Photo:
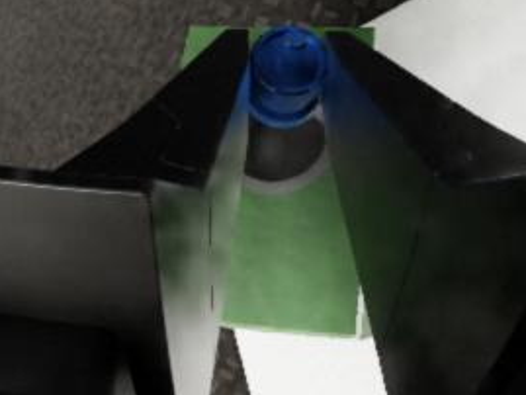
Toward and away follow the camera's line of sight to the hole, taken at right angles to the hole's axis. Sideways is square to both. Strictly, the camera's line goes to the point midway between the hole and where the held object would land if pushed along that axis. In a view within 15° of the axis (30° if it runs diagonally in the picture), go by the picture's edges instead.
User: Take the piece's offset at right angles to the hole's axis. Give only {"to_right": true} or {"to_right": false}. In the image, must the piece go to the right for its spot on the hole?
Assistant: {"to_right": false}
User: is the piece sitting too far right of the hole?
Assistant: yes
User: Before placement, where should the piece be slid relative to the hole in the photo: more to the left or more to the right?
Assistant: It should be slid more to the left.
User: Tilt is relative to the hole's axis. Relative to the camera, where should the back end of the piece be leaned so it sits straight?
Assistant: Away from the camera
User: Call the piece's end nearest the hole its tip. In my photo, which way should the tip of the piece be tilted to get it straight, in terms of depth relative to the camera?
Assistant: Toward the camera
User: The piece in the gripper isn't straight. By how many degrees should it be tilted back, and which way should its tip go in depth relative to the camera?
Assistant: 8°, tip toward the camera
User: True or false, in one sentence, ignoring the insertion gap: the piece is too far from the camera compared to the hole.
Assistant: True, it is too far from the camera.
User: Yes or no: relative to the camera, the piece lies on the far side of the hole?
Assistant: Yes
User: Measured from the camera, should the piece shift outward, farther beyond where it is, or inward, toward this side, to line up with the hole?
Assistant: Inward
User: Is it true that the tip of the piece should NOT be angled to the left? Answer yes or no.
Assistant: yes
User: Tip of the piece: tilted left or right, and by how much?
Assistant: Left by 14°
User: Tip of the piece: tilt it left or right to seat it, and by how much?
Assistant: Right by 14°
